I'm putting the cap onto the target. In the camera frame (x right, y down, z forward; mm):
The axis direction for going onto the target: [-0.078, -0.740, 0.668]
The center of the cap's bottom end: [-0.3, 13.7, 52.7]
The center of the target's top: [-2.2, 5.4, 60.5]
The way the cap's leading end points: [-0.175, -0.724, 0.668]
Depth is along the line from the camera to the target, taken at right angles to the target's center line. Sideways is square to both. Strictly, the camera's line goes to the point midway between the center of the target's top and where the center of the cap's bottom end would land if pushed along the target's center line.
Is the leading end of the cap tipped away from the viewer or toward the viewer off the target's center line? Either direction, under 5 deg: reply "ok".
ok
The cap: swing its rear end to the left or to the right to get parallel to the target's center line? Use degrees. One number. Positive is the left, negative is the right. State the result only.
+6
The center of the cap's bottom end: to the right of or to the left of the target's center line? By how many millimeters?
0.9 mm right
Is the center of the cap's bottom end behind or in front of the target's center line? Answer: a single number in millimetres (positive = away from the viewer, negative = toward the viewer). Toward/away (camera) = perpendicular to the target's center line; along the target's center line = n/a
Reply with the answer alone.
-0.2
